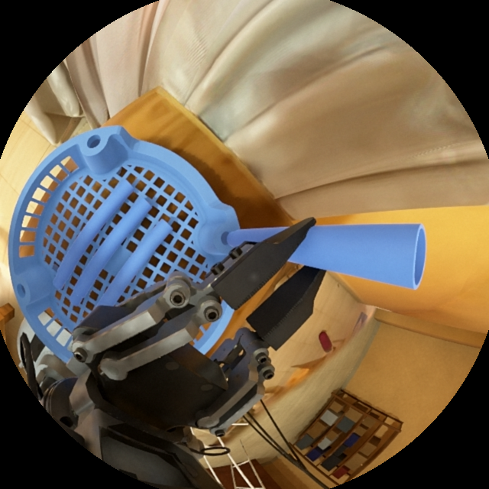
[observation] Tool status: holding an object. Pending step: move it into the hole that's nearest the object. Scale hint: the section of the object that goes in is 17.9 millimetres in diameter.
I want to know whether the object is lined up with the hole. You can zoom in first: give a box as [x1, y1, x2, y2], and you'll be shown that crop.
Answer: [180, 190, 280, 290]
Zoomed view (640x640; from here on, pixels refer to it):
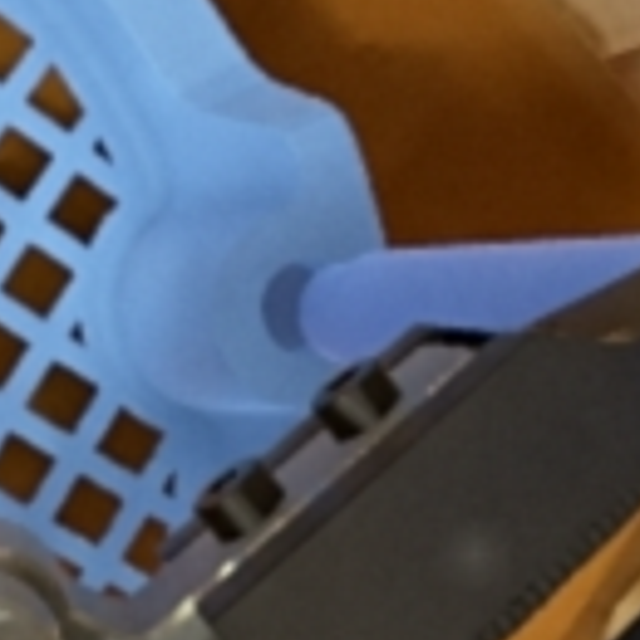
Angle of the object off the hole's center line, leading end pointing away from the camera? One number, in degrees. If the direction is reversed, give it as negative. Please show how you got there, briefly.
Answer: If it were straight, the object would be seen about 24° from end-on
It's seen about 19° from end-on
Its back end leans 24 - 19 = 5° toward the camera, so its leading end points away from the camera
So: 5
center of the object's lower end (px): (344, 312)
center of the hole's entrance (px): (308, 307)
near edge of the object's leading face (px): (297, 309)
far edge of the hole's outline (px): (352, 310)
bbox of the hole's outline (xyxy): [262, 259, 352, 356]
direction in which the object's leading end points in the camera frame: [-0.37, -0.06, 0.93]
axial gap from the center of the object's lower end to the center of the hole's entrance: 13.4 mm
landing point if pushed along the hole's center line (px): (316, 310)
